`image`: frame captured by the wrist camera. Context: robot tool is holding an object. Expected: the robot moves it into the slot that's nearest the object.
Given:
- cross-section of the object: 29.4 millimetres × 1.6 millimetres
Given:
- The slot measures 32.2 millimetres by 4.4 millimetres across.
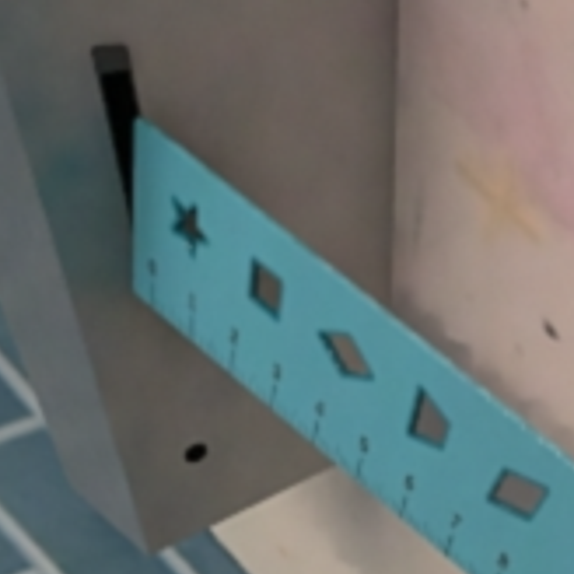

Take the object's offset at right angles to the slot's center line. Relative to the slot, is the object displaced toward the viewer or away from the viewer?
Away from the viewer
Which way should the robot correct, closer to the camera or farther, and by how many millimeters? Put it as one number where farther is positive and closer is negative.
-1.9 mm
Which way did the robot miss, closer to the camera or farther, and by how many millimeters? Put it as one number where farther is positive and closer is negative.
+1.9 mm
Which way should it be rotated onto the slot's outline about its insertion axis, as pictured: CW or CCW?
CCW
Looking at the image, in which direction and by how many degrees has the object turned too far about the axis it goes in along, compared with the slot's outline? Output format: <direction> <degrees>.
clockwise 12
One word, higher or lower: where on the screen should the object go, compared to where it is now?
higher
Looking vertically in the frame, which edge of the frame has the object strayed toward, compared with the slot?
The bottom edge
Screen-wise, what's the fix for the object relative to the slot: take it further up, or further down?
Take it further up on the screen.
